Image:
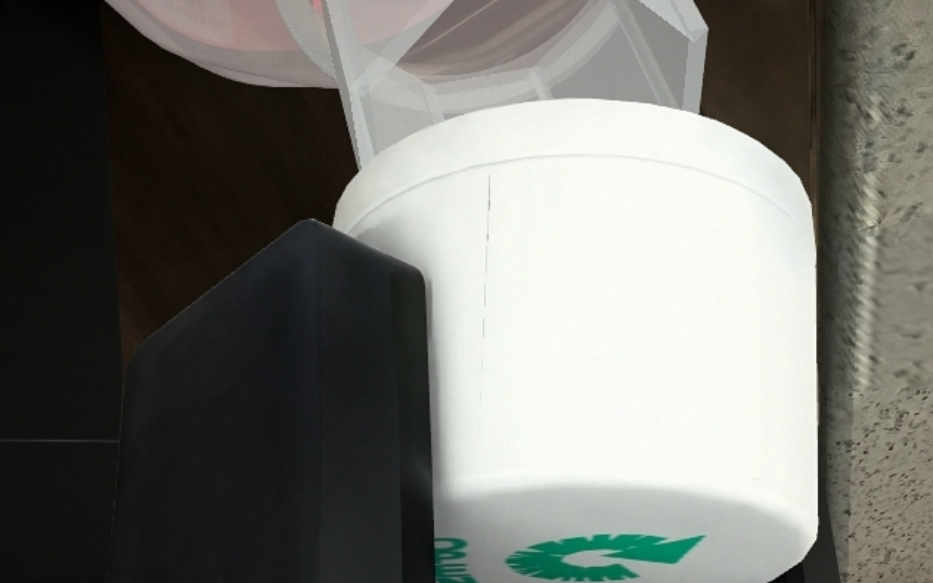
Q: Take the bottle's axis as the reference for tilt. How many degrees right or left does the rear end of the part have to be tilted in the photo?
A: 17° right.

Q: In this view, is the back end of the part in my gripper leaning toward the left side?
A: Yes

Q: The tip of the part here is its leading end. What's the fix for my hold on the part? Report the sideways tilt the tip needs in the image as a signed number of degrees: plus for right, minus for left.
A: -17°

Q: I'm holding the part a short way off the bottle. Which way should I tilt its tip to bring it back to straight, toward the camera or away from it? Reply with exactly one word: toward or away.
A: away

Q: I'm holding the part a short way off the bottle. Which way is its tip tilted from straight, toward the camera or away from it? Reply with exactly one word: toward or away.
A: toward

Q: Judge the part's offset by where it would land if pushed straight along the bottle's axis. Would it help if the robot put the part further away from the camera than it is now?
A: No

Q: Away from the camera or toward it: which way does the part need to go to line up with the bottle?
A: toward
